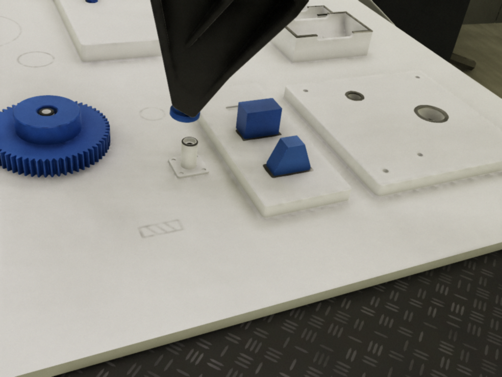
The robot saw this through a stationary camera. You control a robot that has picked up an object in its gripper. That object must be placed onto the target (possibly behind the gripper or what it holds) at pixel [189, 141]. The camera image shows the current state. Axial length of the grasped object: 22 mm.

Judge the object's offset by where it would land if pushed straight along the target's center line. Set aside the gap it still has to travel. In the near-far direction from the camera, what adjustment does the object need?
Move it farther from the camera.
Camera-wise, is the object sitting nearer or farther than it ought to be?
nearer
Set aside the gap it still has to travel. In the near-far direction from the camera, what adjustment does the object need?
Move it farther from the camera.
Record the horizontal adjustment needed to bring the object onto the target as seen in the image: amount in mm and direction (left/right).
3 mm right
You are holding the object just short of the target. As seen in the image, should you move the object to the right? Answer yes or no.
Yes
